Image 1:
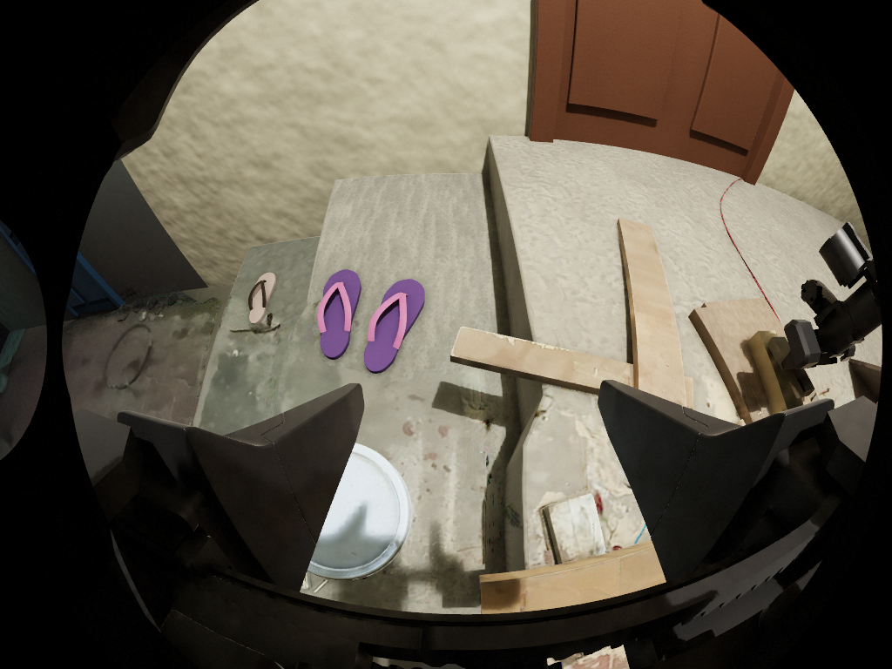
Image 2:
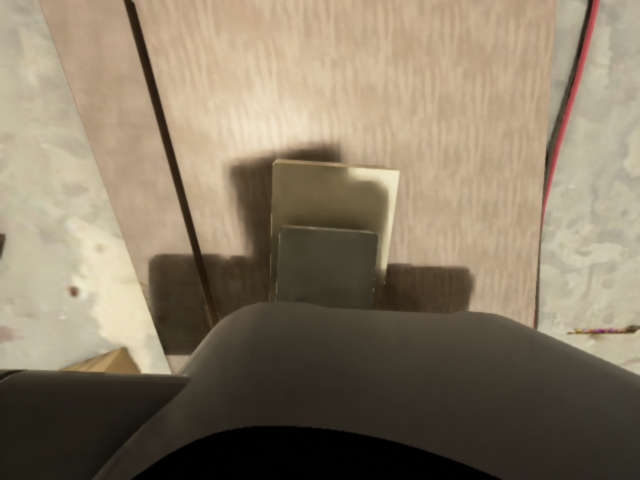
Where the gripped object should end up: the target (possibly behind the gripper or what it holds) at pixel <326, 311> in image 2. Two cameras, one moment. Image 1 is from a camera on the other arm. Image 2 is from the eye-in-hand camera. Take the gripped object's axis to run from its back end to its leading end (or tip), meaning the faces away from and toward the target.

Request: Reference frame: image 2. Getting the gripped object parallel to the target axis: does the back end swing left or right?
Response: Left
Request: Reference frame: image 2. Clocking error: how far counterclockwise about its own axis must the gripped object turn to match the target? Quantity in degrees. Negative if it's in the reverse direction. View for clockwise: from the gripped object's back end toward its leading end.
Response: 1
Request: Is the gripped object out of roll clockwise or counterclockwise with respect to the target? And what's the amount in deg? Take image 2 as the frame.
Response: 1° clockwise
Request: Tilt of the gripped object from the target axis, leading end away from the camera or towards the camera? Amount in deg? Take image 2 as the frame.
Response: 11° away
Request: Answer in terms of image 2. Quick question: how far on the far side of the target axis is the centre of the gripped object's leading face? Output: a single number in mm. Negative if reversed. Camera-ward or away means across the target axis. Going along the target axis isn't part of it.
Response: 6.3
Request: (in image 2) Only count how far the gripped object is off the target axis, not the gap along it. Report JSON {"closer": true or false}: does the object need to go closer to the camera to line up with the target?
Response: {"closer": true}
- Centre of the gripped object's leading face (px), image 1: (788, 369)
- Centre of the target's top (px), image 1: (783, 369)
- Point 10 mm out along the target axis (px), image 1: (786, 366)
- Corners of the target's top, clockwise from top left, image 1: (757, 330), (775, 330), (805, 408), (788, 414)
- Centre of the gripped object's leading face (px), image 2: (317, 339)
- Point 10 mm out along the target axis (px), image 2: (328, 321)
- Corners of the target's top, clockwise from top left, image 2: (271, 160), (401, 169), (366, 423), (265, 425)
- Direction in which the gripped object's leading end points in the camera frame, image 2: [-0.09, -0.10, 0.99]
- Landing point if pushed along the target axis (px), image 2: (315, 324)
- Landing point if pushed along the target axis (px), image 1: (783, 373)
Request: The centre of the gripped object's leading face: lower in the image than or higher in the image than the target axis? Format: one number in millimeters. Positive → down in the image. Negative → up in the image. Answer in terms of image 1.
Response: 6.1
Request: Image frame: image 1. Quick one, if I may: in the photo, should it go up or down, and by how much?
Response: Up, 6.1 mm
